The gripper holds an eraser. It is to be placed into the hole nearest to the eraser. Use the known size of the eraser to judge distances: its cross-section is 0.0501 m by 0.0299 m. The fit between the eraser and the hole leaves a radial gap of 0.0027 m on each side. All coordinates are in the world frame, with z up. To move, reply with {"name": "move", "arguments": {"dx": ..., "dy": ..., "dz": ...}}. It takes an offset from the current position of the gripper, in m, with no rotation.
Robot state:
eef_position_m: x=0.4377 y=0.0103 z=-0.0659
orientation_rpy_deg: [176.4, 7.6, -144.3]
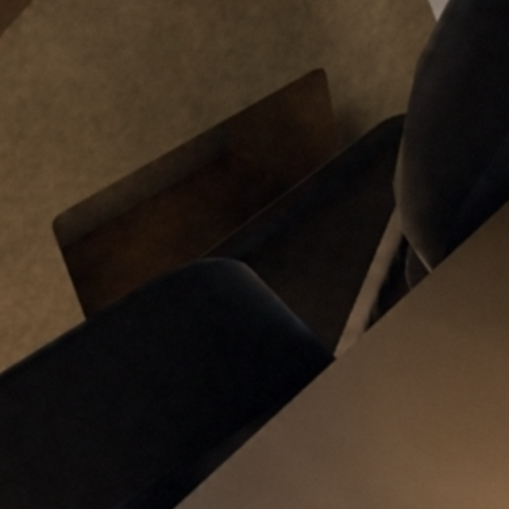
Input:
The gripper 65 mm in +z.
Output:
{"name": "move", "arguments": {"dx": 0.0000, "dy": 0.0000, "dz": 0.0650}}
